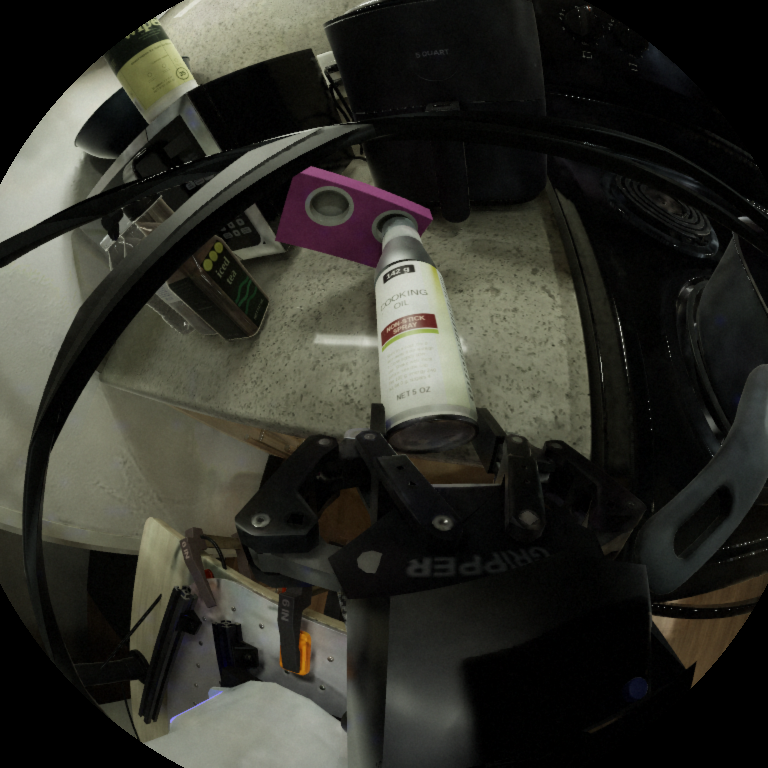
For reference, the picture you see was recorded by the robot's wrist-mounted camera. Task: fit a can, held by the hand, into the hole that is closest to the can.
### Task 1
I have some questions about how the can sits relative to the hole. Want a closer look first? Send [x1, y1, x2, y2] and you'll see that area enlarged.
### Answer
[320, 180, 490, 350]
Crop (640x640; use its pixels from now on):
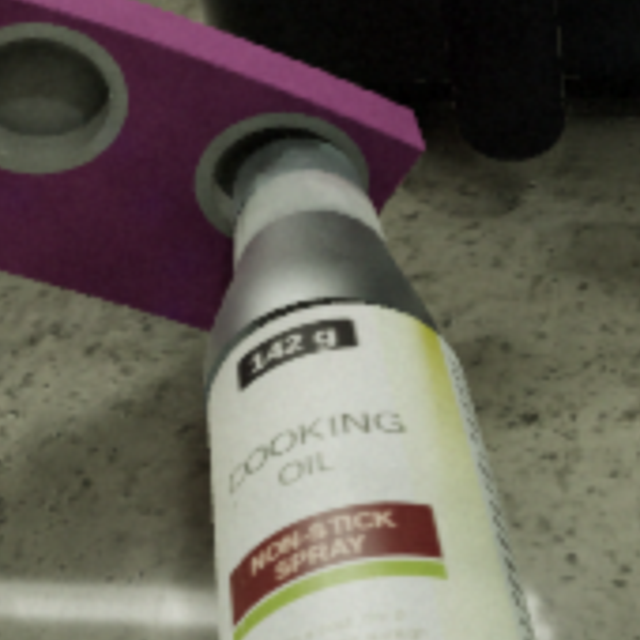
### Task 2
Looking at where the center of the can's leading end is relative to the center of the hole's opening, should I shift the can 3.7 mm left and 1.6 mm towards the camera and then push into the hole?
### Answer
Not yet. Tilt the can's back end 4 deg away from the camera, pivoting on its leading end. Then make that move, and slide it straight in.
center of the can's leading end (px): (297, 189)
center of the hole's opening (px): (282, 184)
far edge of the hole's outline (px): (289, 238)
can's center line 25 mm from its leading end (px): (306, 238)
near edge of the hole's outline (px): (273, 126)
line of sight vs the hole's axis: 33 deg
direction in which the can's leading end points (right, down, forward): [-0.05, -0.86, 0.51]
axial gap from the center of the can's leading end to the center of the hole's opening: 1.2 mm
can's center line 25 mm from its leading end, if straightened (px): (304, 244)
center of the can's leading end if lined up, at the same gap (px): (282, 186)
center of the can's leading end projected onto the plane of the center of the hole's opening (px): (296, 187)
